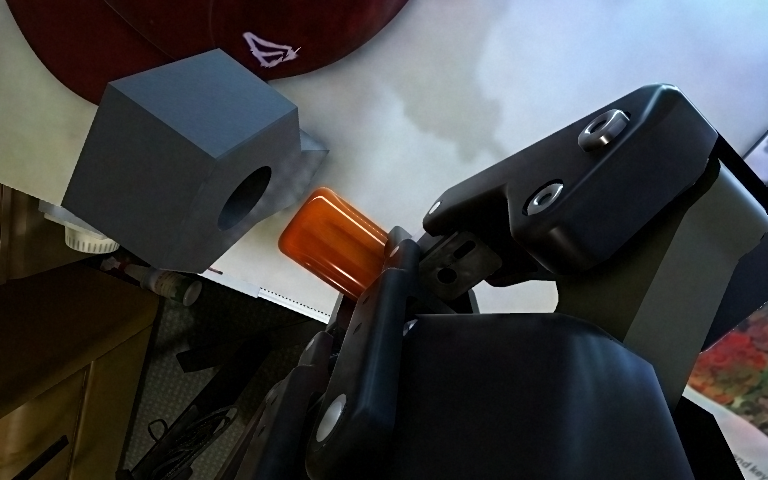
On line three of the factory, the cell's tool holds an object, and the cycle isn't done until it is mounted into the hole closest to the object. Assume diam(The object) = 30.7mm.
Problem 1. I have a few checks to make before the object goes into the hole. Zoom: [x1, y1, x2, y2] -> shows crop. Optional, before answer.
[170, 80, 430, 340]
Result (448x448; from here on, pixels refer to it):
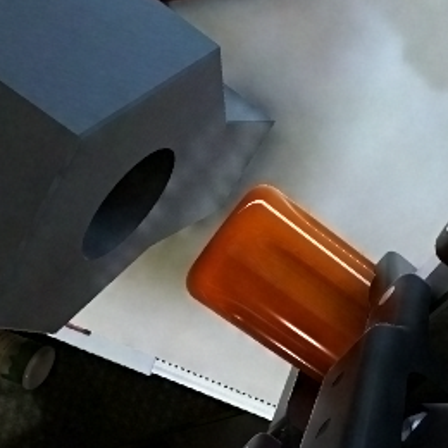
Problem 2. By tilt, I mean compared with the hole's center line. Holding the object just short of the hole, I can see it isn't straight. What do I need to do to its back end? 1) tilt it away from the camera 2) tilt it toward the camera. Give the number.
2
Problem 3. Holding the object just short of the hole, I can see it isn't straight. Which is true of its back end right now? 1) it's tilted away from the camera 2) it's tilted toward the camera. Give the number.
1
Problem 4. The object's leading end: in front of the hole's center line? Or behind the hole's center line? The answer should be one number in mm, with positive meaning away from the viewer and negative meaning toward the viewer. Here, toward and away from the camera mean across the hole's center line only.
-9.5
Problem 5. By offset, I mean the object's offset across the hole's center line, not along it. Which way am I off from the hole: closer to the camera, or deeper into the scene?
Closer to the camera.
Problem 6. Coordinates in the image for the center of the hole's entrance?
(131,204)
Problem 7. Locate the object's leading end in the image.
(219,231)
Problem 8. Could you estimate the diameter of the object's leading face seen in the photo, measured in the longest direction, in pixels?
127 px
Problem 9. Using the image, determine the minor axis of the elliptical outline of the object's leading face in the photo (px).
5 px
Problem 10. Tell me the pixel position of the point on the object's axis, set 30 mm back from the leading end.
(325,307)
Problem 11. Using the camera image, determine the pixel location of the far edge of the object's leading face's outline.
(220,233)
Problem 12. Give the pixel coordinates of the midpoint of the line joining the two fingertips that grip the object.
(374,332)
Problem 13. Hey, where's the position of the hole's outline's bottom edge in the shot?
(88,259)
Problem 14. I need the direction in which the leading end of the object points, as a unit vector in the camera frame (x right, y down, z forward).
[-0.78, -0.59, -0.21]
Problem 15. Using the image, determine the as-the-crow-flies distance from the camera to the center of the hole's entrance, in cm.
14.6 cm
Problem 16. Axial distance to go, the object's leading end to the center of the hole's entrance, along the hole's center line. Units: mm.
21.6 mm
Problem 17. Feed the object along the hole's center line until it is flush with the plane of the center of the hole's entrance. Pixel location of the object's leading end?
(138,173)
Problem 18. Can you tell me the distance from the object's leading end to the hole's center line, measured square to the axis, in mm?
11.6 mm
